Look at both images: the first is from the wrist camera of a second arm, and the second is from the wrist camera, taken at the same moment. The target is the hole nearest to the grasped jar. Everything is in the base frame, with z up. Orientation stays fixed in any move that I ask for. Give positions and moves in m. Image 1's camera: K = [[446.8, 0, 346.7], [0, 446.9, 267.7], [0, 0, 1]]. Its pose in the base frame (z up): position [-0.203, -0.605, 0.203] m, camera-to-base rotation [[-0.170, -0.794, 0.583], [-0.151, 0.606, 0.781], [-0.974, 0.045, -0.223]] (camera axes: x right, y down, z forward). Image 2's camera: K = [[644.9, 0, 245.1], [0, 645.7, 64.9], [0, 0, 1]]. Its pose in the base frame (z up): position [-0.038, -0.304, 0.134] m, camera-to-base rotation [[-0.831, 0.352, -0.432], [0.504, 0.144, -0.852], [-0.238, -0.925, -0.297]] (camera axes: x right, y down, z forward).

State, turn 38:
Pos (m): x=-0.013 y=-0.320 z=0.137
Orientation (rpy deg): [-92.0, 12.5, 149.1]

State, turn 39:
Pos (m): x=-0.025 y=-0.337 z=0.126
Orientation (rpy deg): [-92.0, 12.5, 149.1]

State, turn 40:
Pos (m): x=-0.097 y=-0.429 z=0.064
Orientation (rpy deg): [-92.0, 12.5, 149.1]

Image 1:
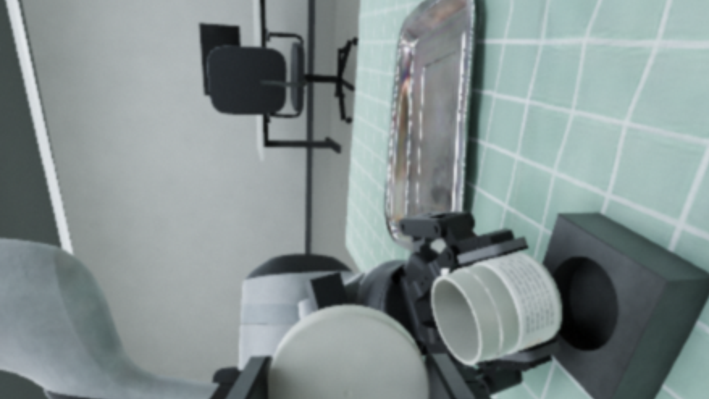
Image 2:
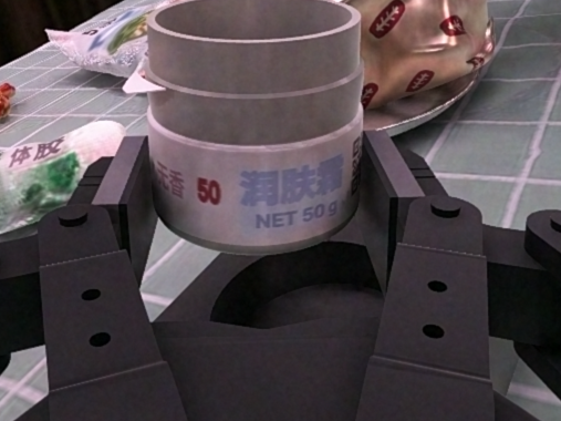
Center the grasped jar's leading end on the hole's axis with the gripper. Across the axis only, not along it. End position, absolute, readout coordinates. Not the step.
x=-0.102 y=-0.425 z=0.064
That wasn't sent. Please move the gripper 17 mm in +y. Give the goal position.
x=-0.097 y=-0.412 z=0.064
